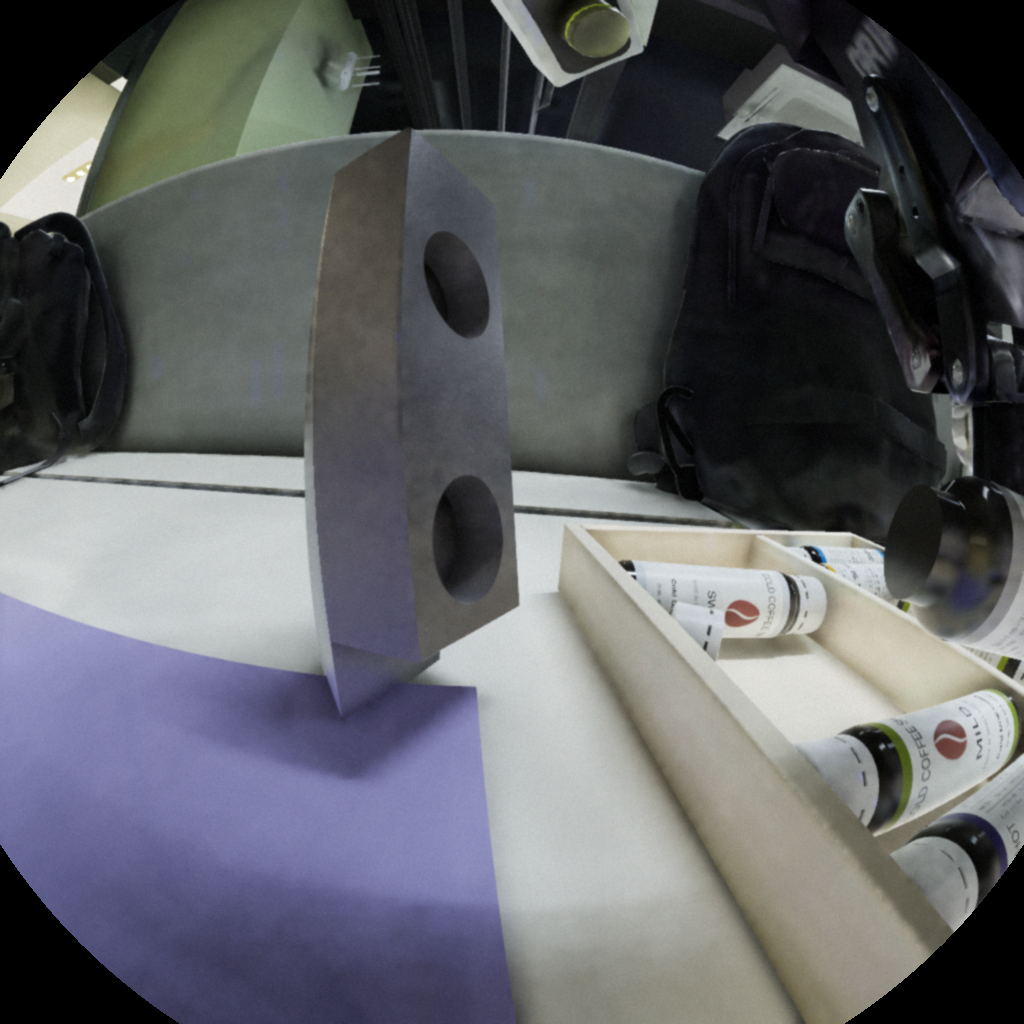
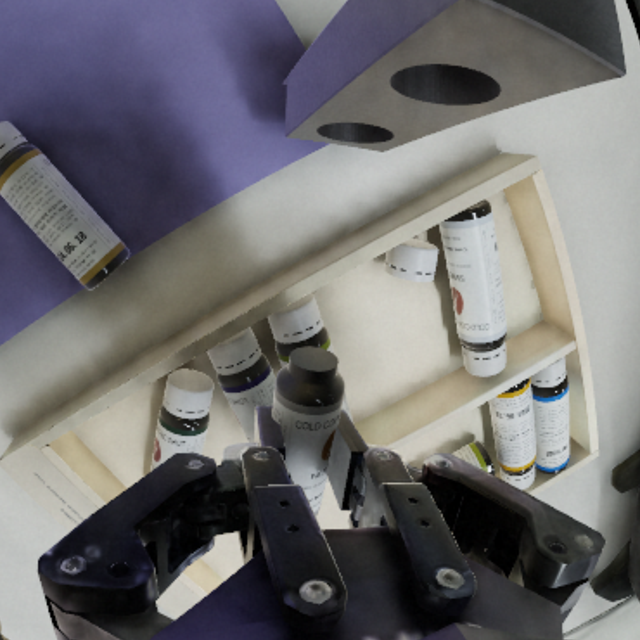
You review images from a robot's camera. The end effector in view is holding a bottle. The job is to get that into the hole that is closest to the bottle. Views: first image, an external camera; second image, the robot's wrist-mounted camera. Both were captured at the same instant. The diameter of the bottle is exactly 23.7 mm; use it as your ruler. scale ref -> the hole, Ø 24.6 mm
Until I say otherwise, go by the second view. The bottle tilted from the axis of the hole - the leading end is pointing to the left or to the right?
right
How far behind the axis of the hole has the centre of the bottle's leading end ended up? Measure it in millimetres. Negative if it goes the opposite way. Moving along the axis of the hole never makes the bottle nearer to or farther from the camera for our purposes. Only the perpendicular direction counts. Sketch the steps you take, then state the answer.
The second view: leading end at (314, 358), hole at (355, 133)
The first view: leading end at (910, 541), hole at (472, 539)
Let g be the gap along the axis, d the offset away from the second view's camera, and s the offset to the right in the second view
s ≈ -8.4 mm
In the second view it looks 70.2 mm out along the axis: 0.96 g + 0.27 d + 0.01 s = 70.2
In the first view it looks 2.0 mm across the axis (down is positive): 0.89 d - 0.45 s = 2.0
Solving: g = 73.8 mm, d = -2.0 mm
Answer: -2.0
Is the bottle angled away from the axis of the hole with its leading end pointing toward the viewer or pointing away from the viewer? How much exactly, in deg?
toward, 16°
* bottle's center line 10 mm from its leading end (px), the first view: (958, 557)
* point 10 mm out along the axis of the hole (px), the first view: (519, 538)
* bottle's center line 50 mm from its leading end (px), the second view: (296, 472)
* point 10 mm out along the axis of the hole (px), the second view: (354, 163)
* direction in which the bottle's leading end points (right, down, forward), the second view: [0.03, -0.85, -0.53]
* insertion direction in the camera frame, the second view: [0.05, -0.96, -0.27]
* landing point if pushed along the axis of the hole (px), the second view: (328, 130)
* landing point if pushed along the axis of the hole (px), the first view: (446, 550)
